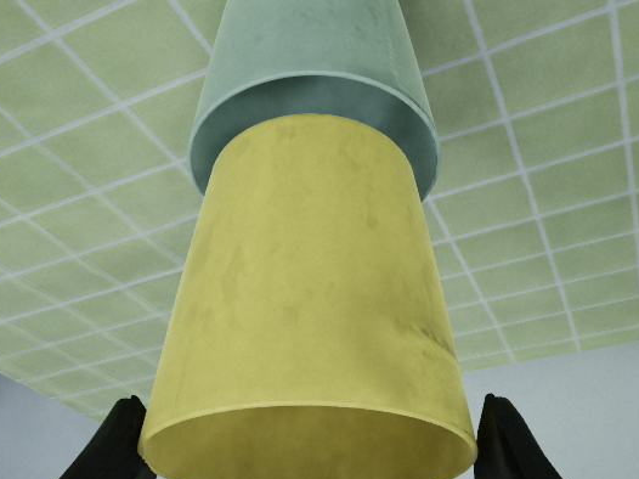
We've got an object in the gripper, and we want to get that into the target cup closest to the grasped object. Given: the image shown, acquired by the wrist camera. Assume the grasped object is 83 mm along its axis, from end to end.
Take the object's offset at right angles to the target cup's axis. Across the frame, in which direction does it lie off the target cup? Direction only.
left
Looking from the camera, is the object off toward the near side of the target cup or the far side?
Near side
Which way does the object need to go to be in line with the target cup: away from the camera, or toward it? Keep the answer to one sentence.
It needs to go away from the camera.
